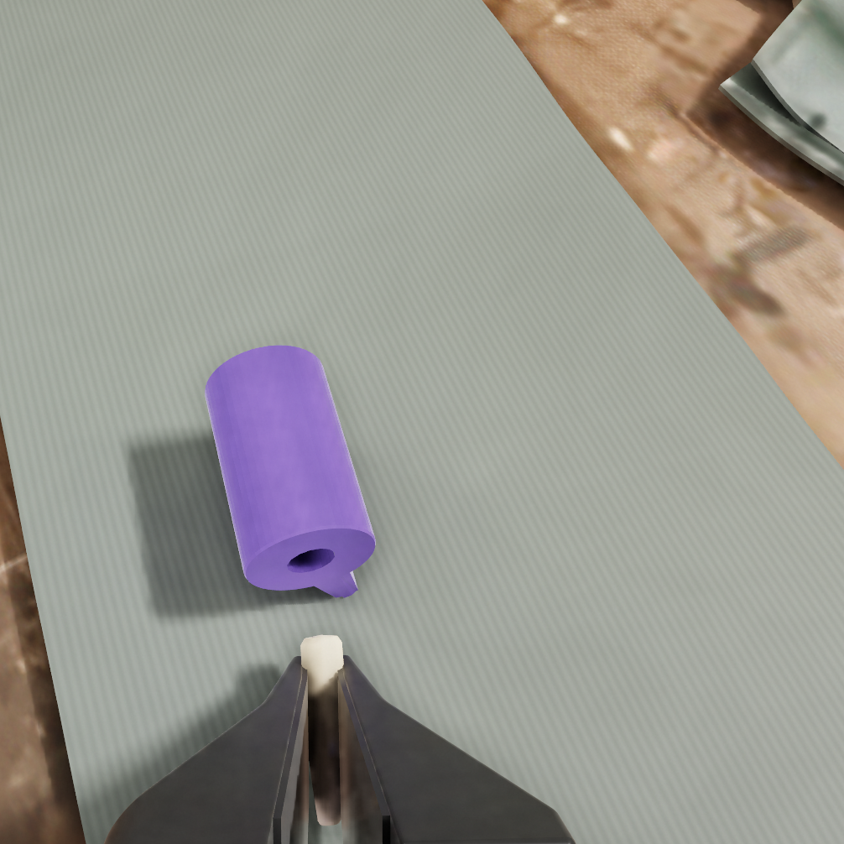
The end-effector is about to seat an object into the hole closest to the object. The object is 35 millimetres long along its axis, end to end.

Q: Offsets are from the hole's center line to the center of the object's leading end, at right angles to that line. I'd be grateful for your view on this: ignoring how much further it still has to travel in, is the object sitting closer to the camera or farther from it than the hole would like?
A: farther
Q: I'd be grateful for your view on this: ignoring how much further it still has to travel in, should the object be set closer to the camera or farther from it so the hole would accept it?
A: closer
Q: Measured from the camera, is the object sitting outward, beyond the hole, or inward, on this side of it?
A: Outward
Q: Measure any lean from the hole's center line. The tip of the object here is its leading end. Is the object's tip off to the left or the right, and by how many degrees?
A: The right, 11°
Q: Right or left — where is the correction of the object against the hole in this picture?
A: Right
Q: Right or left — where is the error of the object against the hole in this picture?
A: Left
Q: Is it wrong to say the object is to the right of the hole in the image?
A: Yes
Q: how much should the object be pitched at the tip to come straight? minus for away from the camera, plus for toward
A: -16°
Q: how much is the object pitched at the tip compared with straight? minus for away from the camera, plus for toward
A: +16°
